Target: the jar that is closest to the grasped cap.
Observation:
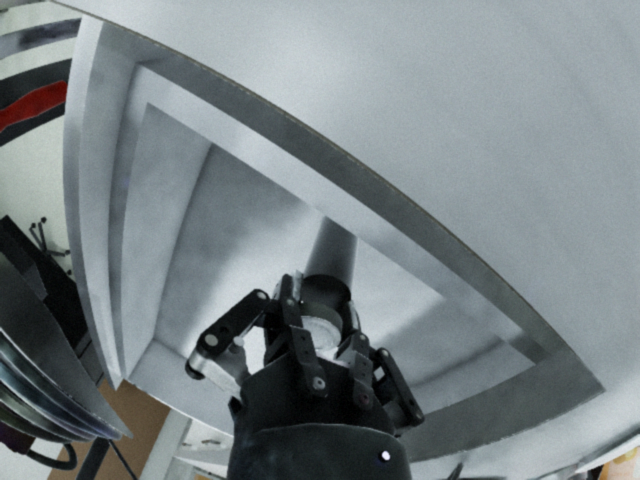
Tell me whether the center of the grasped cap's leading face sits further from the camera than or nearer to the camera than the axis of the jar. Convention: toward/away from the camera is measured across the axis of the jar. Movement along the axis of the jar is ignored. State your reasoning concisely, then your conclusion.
Leading end at (313, 321), jar at (324, 294)
Gap along the axis ≈ 23.4 mm
Pushed straight on, it lands at (319, 297)
Its miss has a component of 3.5 px further from the camera
Scale that way ≈ 0.9 px/mm
Offset = 3.5 / 0.9 = 3.9 mm
Answer: Further
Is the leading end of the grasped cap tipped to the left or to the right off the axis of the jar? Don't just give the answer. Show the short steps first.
Leading end at (313, 321)
10 mm back along its center line: (311, 333)
If it were straight, that would be at (310, 333)
The difference has a component of 1.0 px to the right
At about 1.51 px/mm, that's 1.0 / 1.51 = 0.7 mm
Its back end leans asin(0.7 / 10) = 4° that way, so its leading end points to the left
Answer: Left
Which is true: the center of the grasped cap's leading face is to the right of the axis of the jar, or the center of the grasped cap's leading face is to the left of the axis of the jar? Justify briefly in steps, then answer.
Leading end at (313, 321), jar at (324, 294)
Gap along the axis ≈ 23.4 mm
Pushed straight on, it lands at (319, 297)
Its miss has a component of 4.1 px to the left
Scale that way ≈ 1.36 px/mm
Offset = 4.1 / 1.36 = 3.0 mm
Answer: Left
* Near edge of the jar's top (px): (329, 275)
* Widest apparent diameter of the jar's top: 55 px
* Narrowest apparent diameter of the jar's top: 37 px
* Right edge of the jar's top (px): (350, 301)
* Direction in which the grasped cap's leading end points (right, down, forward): [0.12, -0.58, 0.80]
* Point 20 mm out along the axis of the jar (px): (319, 315)
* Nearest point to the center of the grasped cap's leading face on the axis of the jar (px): (318, 319)
